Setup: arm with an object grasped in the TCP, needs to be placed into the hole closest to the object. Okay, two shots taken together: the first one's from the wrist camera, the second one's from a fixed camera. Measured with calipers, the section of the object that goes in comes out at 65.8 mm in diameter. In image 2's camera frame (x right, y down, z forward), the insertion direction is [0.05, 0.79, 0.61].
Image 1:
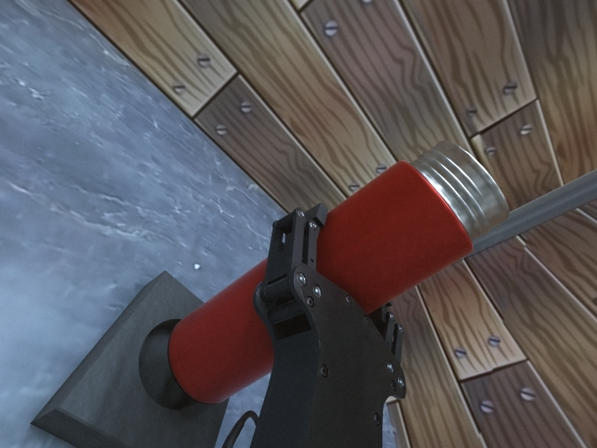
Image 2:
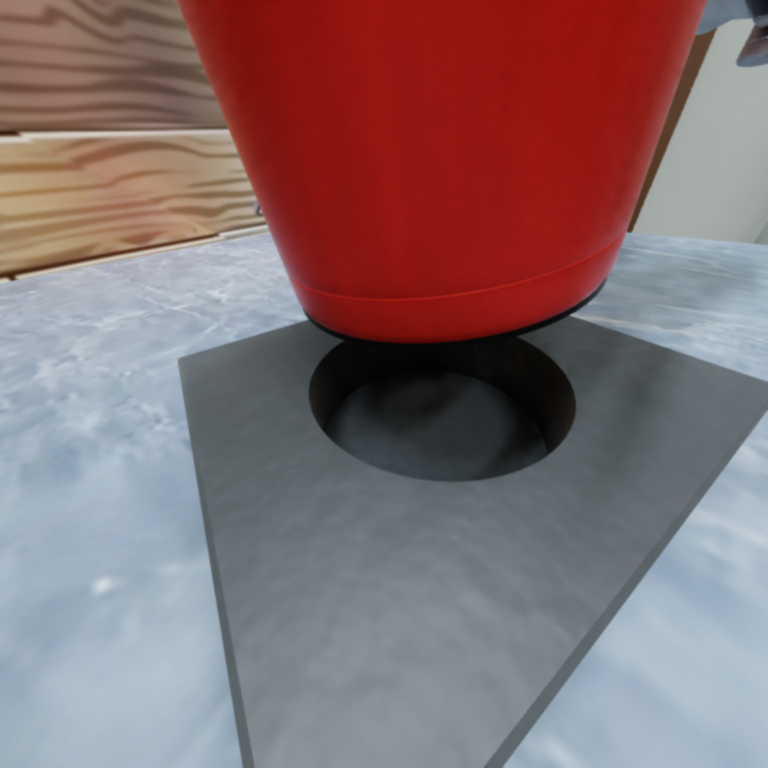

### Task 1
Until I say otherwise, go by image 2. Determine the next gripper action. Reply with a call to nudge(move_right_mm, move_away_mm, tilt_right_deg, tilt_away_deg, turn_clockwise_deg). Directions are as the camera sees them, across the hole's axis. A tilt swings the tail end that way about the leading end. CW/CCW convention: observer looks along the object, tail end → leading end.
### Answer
nudge(0.5, -6.1, 6, 6, 0)
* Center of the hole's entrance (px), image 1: [180, 360]
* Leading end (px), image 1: [204, 357]
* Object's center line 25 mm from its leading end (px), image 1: [228, 341]
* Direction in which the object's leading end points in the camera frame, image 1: [-0.78, 0.58, 0.24]
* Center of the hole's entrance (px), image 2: [434, 373]
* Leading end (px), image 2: [438, 267]
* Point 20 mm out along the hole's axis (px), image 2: [438, 301]
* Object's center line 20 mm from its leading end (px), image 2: [433, 162]
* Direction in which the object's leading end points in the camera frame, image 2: [0.17, 0.73, 0.66]
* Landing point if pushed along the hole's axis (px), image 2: [433, 360]
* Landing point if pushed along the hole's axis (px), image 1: [183, 368]
